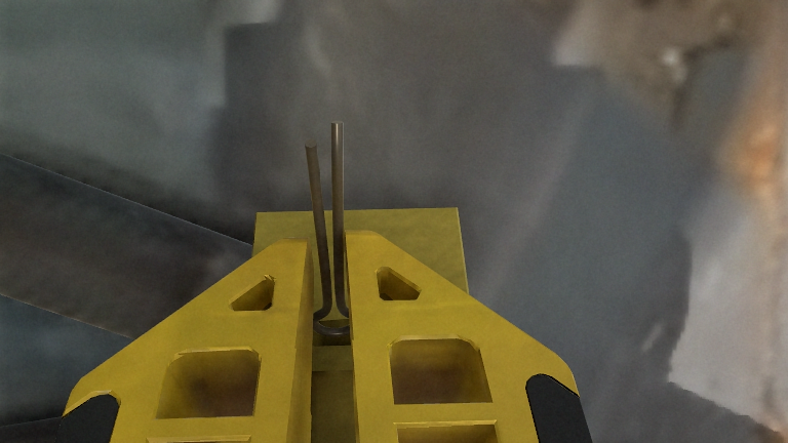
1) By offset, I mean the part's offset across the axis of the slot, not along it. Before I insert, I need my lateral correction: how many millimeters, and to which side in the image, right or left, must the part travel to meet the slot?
1.5 mm, right

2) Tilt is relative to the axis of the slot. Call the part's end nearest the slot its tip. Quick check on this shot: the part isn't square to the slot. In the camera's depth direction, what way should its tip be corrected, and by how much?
Toward the camera, 9°

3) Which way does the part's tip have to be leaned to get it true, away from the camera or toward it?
Toward

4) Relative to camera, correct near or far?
Far

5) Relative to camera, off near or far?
Near

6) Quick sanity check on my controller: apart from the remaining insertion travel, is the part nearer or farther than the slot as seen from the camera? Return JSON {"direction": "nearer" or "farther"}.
{"direction": "nearer"}
